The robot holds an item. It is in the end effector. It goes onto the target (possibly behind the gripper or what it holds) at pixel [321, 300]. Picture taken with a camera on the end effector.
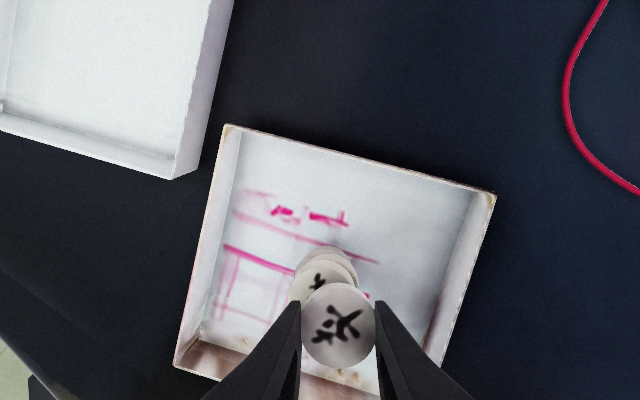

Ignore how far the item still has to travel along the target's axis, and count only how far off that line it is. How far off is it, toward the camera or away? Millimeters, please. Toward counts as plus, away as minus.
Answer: -3.0 mm

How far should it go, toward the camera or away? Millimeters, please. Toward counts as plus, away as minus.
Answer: +3.0 mm

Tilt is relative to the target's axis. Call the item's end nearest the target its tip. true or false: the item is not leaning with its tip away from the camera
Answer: false

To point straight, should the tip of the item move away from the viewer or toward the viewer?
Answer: toward

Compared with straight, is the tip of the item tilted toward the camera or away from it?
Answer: The tip is tilted 10.3° away from the camera.

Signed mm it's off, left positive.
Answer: -7.4 mm

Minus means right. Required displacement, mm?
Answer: 7.4 mm

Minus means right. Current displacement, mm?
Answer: -7.4 mm
